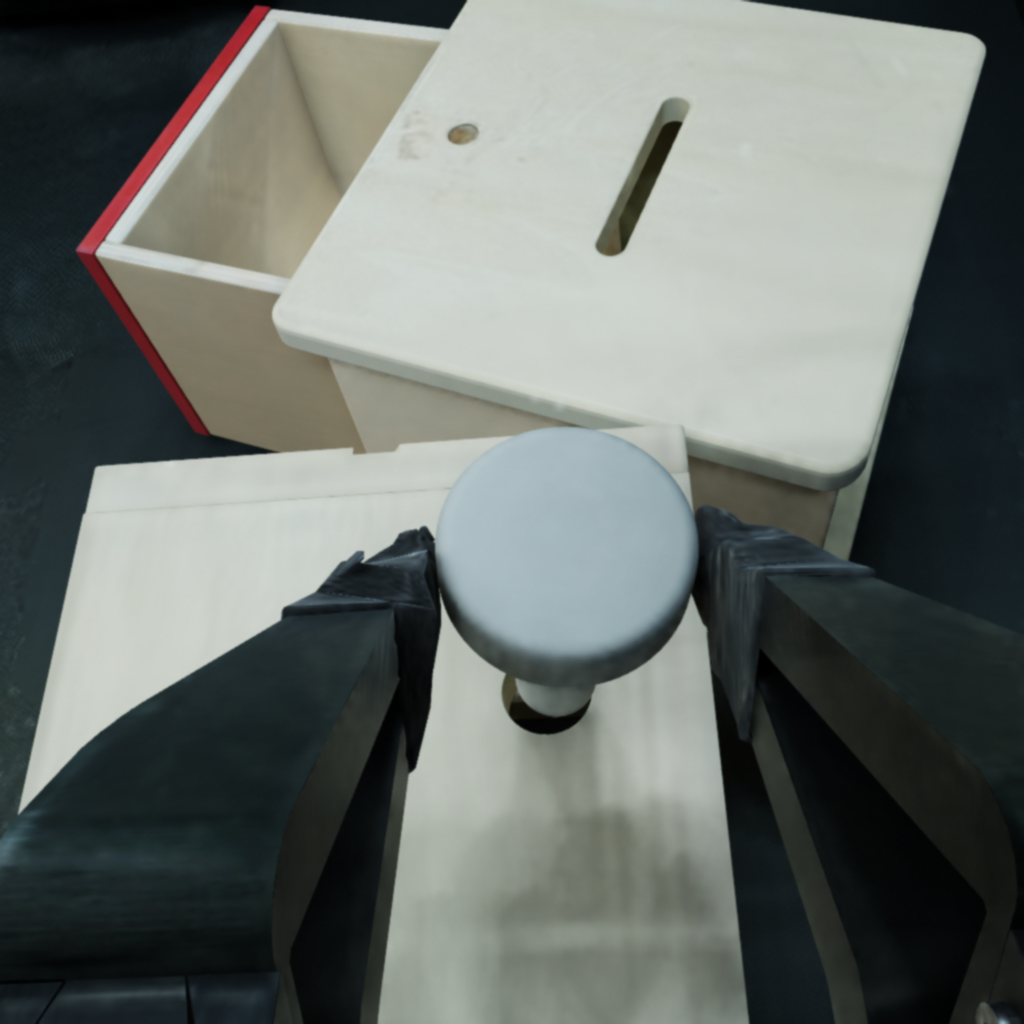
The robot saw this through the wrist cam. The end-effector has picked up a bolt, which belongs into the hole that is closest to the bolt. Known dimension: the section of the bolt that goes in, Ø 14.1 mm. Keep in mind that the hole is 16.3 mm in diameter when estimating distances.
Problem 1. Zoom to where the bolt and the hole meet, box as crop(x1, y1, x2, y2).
crop(390, 550, 710, 870)
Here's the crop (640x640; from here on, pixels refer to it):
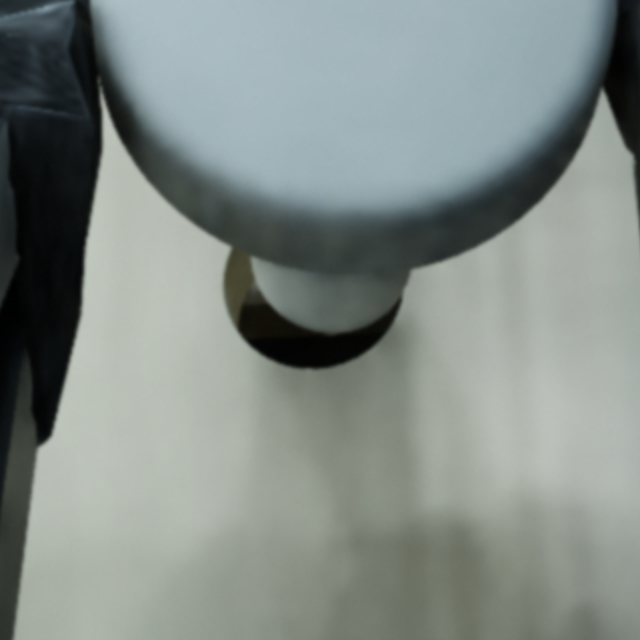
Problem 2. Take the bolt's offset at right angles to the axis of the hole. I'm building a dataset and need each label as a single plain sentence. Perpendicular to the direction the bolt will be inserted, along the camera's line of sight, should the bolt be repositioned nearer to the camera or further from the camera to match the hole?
It should be repositioned further from the camera.
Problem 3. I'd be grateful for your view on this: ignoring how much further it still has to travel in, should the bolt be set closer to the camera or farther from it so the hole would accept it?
farther
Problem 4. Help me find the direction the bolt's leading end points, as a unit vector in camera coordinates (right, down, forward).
[0.01, 0.46, 0.89]
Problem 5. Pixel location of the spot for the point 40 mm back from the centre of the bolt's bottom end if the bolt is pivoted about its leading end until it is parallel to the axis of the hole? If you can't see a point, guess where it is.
(286, 42)
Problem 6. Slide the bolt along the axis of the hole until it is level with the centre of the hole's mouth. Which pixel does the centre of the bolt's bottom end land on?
(341, 302)
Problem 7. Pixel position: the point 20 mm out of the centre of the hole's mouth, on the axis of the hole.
(292, 192)
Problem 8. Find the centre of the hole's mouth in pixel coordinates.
(313, 281)
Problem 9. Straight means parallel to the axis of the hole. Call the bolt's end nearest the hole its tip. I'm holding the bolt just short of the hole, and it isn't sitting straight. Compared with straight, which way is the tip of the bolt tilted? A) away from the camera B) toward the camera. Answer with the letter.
A
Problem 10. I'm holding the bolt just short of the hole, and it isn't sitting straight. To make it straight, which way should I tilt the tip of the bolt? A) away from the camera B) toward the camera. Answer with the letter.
B
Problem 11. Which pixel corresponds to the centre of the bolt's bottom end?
(331, 256)
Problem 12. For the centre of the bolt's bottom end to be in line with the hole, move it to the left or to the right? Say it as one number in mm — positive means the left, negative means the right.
2.0
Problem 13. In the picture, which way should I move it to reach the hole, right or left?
left
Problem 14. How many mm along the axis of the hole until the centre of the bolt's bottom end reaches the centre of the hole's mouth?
11.0 mm
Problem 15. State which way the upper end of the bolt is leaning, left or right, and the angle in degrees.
Right, 5 degrees
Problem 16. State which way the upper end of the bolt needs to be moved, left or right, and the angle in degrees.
Left, 5 degrees
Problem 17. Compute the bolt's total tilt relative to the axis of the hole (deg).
7°
